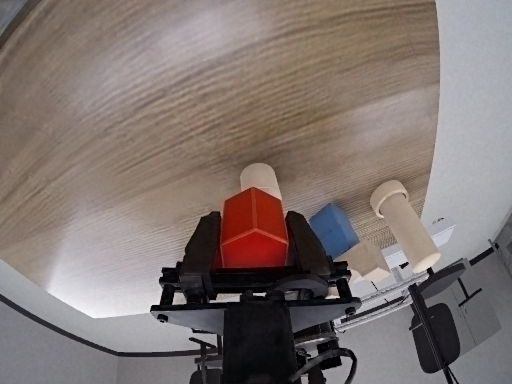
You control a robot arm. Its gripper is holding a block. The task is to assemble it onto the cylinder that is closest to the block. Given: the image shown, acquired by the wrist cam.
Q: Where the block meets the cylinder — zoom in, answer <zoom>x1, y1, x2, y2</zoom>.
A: <zoom>190, 140, 330, 280</zoom>
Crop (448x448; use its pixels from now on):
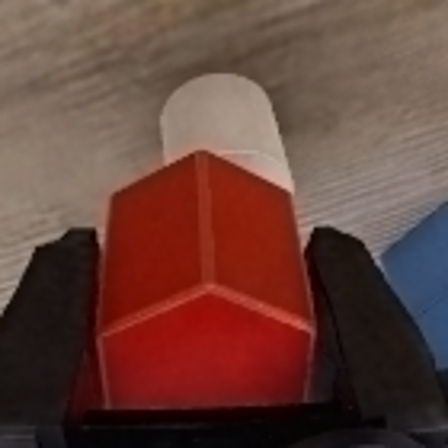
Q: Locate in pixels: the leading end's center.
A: [200, 231]
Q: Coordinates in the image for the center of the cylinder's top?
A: [232, 199]
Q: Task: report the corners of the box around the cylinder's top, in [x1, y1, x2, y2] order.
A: [169, 152, 294, 241]
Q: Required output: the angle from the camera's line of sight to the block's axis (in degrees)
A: 40
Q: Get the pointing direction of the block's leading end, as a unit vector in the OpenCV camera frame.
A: [-0.04, -0.58, 0.81]
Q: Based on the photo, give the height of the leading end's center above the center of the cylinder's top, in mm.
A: 10.5
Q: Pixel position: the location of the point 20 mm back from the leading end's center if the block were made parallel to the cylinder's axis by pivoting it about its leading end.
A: [211, 304]
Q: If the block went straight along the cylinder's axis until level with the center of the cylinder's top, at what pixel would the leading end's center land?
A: [195, 197]
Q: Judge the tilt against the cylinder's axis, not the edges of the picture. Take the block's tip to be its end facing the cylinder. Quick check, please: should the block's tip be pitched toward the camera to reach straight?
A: Yes
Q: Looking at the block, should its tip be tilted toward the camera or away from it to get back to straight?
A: toward
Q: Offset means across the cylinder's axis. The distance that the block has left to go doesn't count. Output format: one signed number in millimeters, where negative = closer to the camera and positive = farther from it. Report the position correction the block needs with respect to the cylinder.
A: 2.5
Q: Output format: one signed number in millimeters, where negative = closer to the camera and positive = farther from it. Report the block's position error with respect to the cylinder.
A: -2.5
